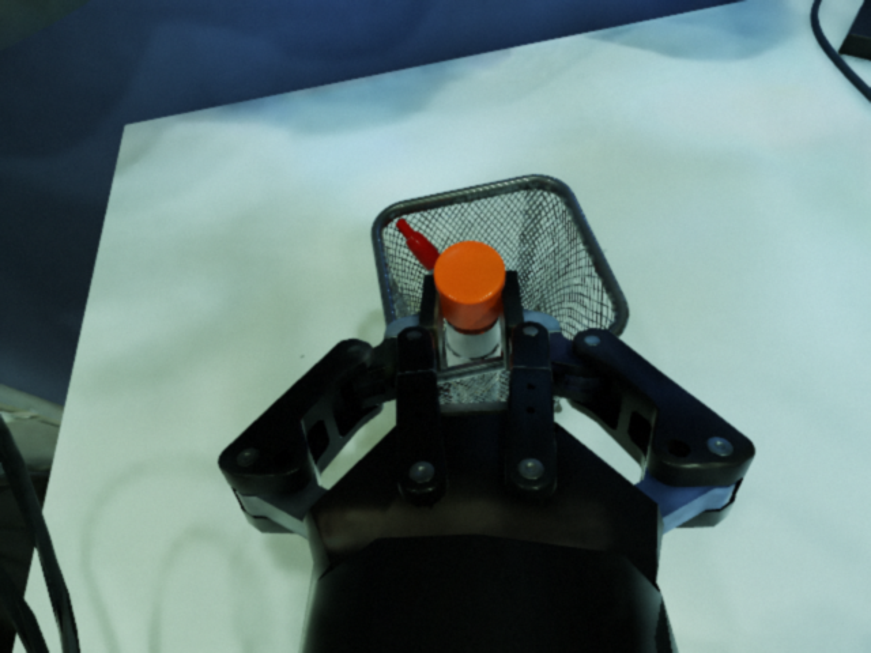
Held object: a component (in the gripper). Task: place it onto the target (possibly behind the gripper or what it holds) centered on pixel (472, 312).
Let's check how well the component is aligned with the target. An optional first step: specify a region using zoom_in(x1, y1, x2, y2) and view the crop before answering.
zoom_in(410, 240, 570, 400)
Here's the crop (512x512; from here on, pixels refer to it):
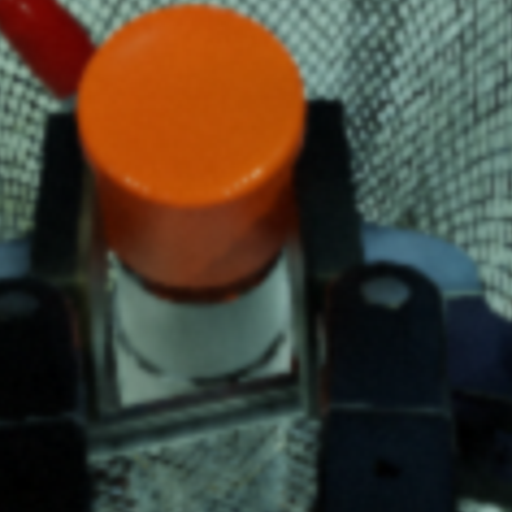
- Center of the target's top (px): [198, 231]
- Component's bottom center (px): [195, 192]
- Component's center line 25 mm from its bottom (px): [190, 100]
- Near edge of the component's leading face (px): [199, 288]
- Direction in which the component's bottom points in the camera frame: [0.09, 0.38, 0.92]
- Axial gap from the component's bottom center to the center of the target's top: 9.9 mm
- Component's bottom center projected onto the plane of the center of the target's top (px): [197, 234]
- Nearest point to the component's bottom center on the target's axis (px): [197, 189]

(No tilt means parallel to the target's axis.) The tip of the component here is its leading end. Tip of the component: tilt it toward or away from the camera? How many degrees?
Toward, 10.1°

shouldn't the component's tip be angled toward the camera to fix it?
yes
